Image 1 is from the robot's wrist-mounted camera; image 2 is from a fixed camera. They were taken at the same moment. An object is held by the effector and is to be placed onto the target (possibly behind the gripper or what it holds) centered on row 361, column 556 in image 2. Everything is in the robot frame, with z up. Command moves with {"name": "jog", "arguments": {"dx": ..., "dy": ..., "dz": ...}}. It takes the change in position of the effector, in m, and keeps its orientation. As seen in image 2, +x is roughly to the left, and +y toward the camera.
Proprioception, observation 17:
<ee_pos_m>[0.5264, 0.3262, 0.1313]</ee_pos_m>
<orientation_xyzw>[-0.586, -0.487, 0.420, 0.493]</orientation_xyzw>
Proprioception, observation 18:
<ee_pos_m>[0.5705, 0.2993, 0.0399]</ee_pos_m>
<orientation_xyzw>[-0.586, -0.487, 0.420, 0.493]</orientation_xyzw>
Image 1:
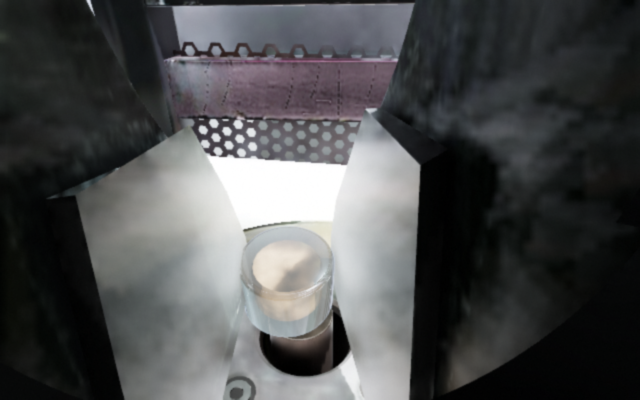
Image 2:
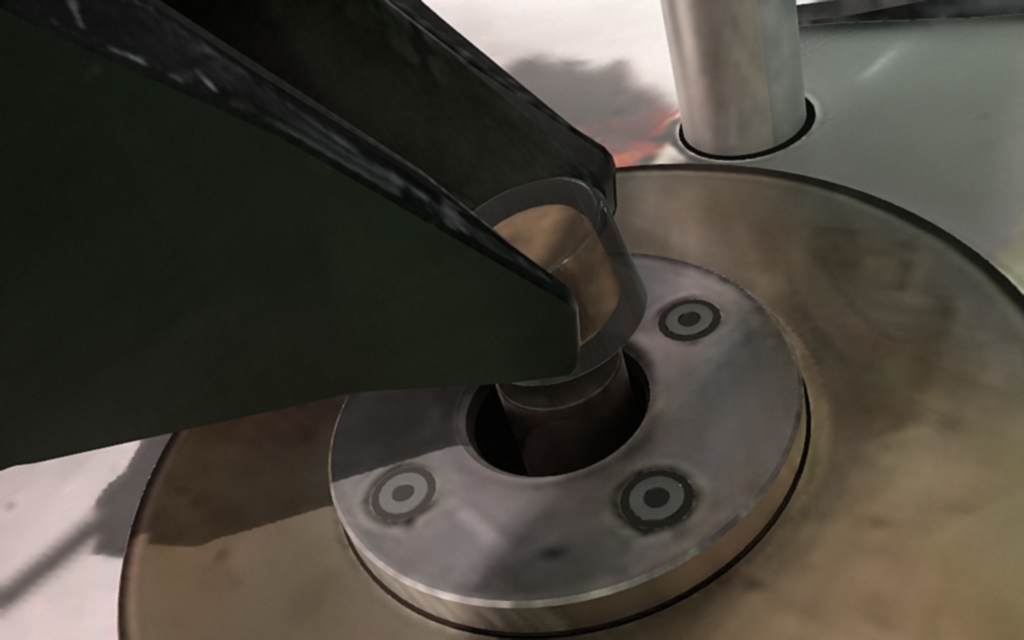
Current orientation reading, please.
[-0.586, -0.487, 0.420, 0.493]
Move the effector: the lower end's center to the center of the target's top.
{"name": "jog", "arguments": {"dx": 0.0023, "dy": 0.0027, "dz": -0.0043}}
